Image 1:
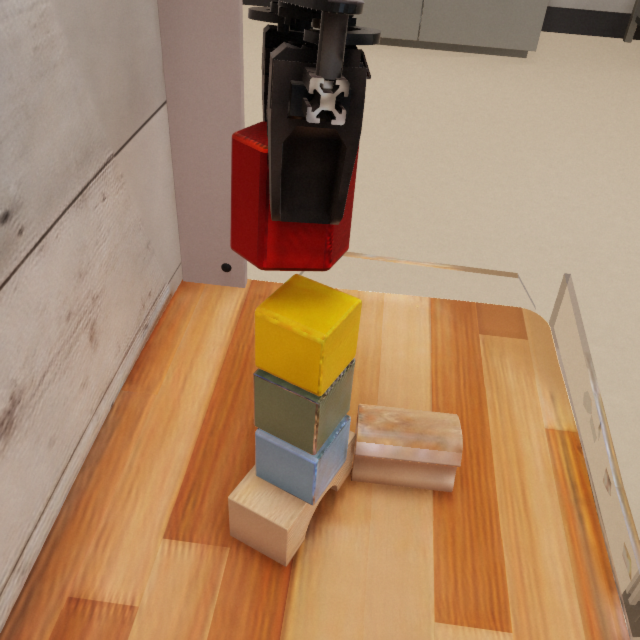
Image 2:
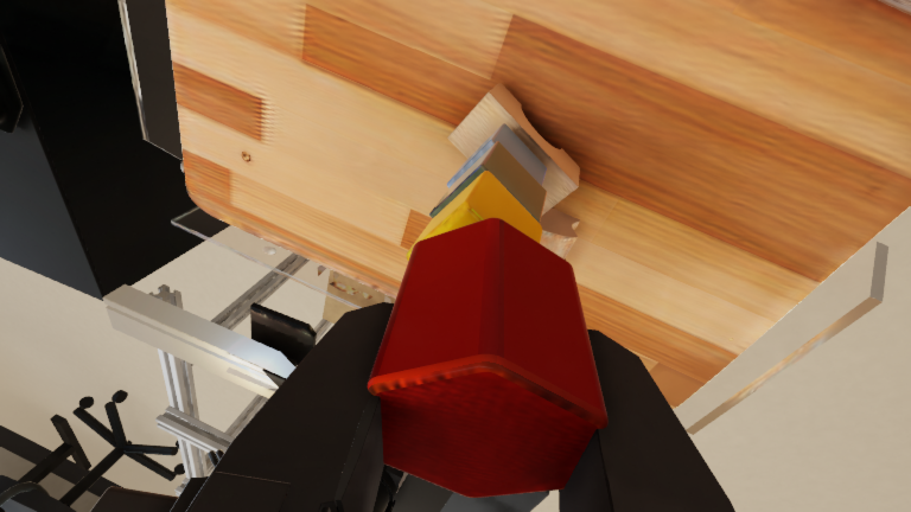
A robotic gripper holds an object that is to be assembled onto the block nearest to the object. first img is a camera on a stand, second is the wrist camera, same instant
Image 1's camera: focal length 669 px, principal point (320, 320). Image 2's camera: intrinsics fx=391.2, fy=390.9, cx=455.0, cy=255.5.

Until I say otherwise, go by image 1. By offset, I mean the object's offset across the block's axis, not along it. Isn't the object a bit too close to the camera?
No
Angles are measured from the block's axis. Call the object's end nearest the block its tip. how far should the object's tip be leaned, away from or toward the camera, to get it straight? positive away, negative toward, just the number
+11°
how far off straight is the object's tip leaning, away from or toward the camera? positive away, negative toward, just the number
-11°
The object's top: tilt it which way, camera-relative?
Toward the camera.
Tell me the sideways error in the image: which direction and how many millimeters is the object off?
Left, 8 mm
